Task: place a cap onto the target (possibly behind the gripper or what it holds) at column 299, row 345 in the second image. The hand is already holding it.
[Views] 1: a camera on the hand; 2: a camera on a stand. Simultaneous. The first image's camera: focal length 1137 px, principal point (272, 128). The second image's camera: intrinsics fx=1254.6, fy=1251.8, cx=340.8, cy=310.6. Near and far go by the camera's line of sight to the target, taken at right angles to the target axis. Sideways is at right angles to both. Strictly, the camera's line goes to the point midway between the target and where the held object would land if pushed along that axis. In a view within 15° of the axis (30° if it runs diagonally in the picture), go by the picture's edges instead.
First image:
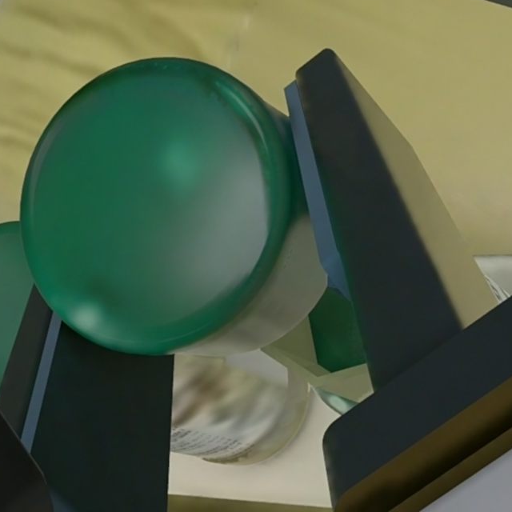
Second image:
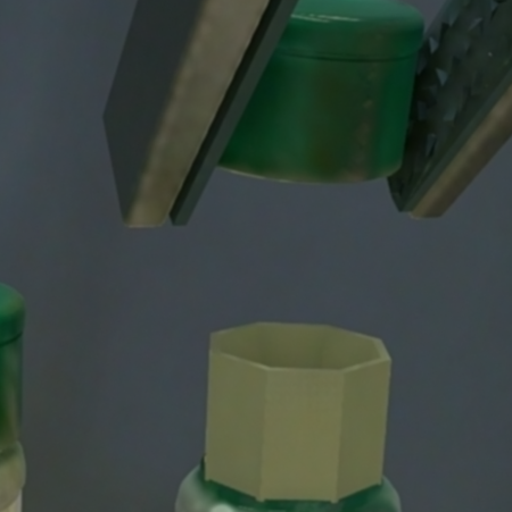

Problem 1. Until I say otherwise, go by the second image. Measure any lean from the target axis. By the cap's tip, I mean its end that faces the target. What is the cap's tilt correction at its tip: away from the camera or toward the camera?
The tip needs 8° toward the camera.
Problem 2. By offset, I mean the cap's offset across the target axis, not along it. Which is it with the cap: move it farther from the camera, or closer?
Move it closer to the camera, 3.6 mm.
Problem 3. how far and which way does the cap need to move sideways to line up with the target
3.4 mm right
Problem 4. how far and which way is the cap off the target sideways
3.4 mm left
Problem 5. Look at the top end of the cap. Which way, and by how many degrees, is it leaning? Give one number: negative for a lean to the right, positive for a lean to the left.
-4°
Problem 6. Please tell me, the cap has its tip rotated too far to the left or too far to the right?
Too far to the left.
